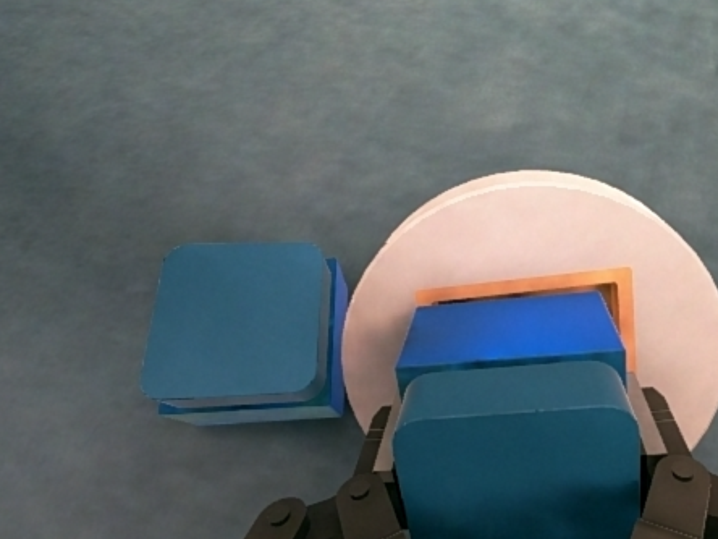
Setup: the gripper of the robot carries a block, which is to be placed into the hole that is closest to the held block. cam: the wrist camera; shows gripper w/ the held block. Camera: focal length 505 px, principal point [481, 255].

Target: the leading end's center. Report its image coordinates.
[514, 377]
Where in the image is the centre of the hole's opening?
[532, 373]
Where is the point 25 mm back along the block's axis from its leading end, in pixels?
[517, 424]
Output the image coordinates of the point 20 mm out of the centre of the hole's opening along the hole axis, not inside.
[535, 407]
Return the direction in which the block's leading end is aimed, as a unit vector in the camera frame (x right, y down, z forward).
[0.03, -0.35, 0.94]
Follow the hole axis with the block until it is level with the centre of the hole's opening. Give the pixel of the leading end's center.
[514, 375]
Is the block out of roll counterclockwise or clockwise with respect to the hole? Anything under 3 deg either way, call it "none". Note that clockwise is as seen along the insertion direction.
none
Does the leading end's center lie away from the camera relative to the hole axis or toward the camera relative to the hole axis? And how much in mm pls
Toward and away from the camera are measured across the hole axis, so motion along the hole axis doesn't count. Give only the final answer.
away, 0.4 mm
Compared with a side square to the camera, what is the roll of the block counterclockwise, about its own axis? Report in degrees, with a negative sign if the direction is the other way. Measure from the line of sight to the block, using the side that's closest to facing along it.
3
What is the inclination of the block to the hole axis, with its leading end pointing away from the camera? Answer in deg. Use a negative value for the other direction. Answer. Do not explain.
-1
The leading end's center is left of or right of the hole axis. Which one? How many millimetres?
left, 6.3 mm
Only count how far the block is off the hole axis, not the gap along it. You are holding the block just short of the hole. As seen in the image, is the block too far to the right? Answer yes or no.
No
